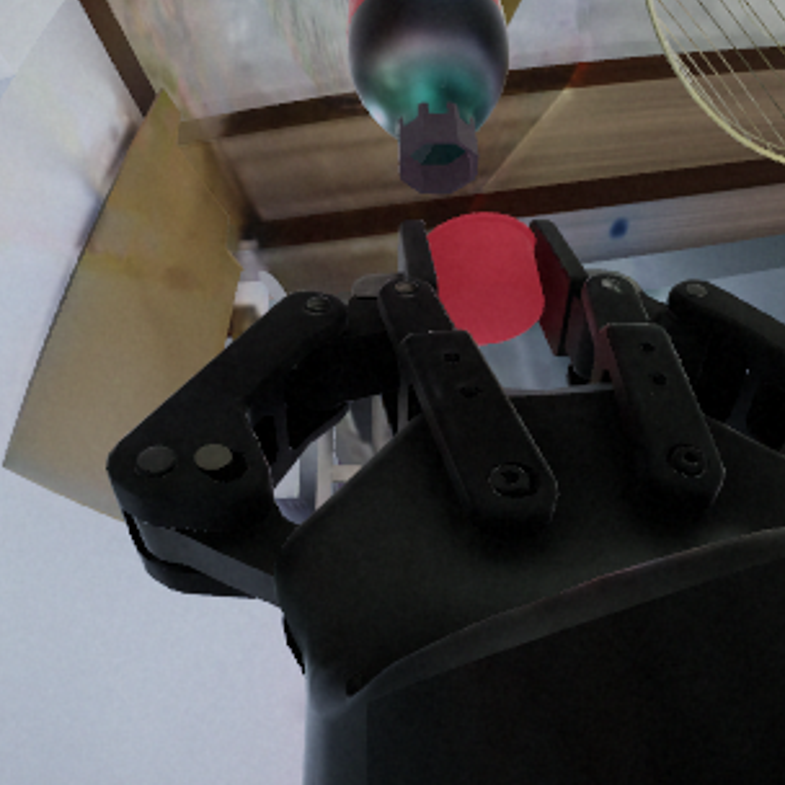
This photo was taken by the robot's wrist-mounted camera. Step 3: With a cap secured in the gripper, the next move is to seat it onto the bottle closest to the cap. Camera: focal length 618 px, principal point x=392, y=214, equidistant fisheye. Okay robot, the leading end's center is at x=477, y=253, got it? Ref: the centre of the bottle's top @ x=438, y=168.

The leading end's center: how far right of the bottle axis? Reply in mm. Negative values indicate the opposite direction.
9

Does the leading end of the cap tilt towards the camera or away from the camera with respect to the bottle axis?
Away

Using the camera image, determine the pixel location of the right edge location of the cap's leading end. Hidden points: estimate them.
x=536, y=245

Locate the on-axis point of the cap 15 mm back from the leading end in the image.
x=484, y=297

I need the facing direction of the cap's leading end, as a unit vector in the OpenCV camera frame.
[-0.03, -0.72, 0.69]

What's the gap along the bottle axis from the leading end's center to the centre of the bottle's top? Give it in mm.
34 mm

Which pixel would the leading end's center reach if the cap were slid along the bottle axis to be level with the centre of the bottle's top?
x=465, y=164
